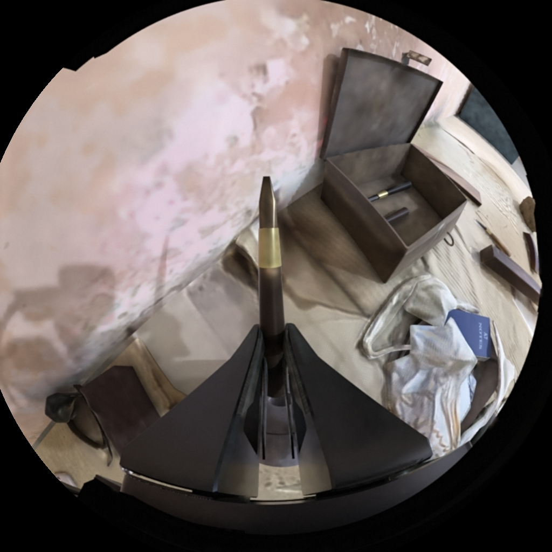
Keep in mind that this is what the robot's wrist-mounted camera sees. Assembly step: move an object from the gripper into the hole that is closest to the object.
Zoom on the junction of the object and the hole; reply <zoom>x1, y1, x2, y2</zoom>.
<zoom>220, 290, 370, 440</zoom>
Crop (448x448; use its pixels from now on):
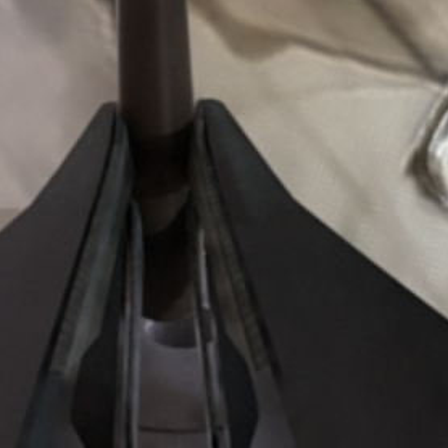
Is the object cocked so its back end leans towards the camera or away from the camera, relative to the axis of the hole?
Towards
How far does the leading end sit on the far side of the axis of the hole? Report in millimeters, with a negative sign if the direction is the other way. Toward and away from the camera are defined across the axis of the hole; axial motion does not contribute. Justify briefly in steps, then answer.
Leading end at (165, 299), hole at (184, 325)
Gap along the axis ≈ 8.3 mm
Pushed straight in, it lands at (167, 333)
Its miss has a component of 6.8 px towards the camera
Scale that way ≈ 2.94 px/mm
Offset = 6.8 / 2.94 = 2.3 mm
So: -2.3
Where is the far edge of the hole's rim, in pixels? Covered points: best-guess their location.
(183, 304)
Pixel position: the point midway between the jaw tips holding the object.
(157, 133)
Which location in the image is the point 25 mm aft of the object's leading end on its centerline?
(160, 198)
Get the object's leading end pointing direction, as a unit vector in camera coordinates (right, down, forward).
[0.03, 0.96, 0.26]
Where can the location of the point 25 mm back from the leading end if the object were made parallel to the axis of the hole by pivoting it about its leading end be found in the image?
(160, 183)
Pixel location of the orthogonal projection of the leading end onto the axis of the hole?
(183, 292)
